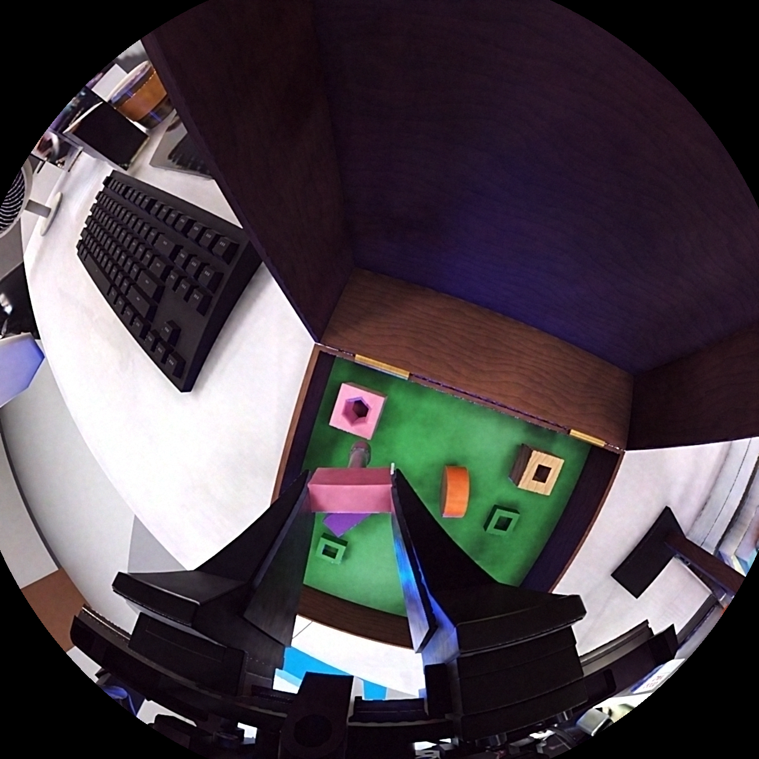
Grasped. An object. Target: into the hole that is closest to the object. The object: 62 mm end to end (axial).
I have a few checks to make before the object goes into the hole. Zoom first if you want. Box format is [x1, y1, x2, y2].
[300, 370, 470, 540]
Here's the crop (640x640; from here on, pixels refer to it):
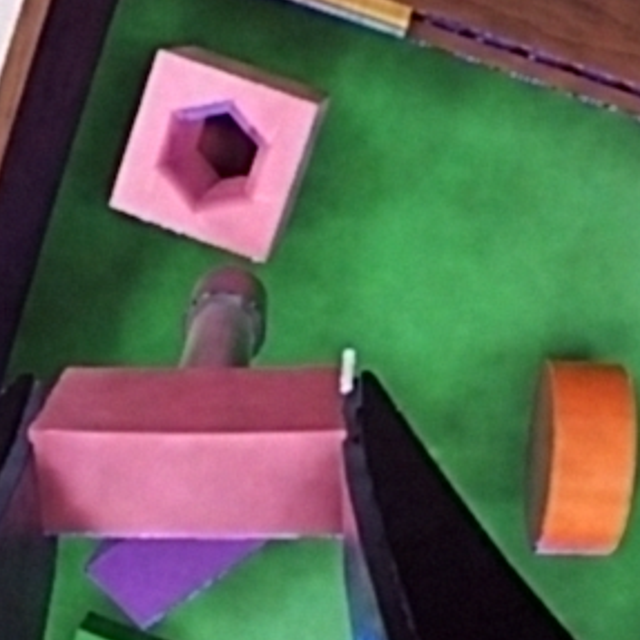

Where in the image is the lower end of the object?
(230, 301)

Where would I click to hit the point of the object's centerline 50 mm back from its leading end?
(199, 437)

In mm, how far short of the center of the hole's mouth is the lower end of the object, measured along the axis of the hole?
Can't tell exactly when looking along the axis: about 0 to 10 mm. A look from the side would settle it.

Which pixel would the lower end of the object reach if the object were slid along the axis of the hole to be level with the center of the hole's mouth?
(238, 289)

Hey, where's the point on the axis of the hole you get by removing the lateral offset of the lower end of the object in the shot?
(201, 163)

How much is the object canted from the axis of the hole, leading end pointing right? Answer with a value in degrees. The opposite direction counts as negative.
-6

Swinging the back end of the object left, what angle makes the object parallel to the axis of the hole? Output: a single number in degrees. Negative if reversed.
6

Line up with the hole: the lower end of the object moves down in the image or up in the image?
up

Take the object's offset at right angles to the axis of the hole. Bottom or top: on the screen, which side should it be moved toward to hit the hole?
top

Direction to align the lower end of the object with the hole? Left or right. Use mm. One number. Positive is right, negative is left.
-4

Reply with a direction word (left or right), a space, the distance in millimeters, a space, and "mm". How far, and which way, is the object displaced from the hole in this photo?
right 4 mm

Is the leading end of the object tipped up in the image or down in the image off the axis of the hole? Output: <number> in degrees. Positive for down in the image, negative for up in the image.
-2

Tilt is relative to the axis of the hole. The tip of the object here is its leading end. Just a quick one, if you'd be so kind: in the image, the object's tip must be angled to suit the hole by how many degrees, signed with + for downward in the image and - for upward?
+2°
